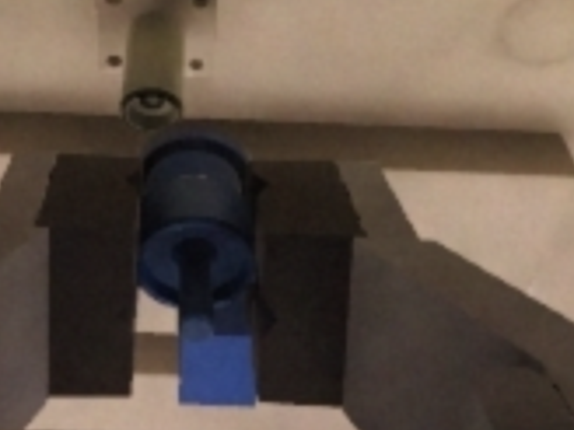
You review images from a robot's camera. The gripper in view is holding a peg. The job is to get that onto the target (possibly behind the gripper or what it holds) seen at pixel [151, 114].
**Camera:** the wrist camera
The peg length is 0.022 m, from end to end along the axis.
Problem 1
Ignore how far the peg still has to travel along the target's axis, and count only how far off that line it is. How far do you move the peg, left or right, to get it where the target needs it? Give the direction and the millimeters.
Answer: 5 mm left
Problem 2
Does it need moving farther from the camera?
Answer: No.
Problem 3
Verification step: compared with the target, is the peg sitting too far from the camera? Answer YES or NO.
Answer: YES
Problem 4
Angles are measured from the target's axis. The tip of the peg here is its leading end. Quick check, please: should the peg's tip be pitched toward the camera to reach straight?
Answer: Yes
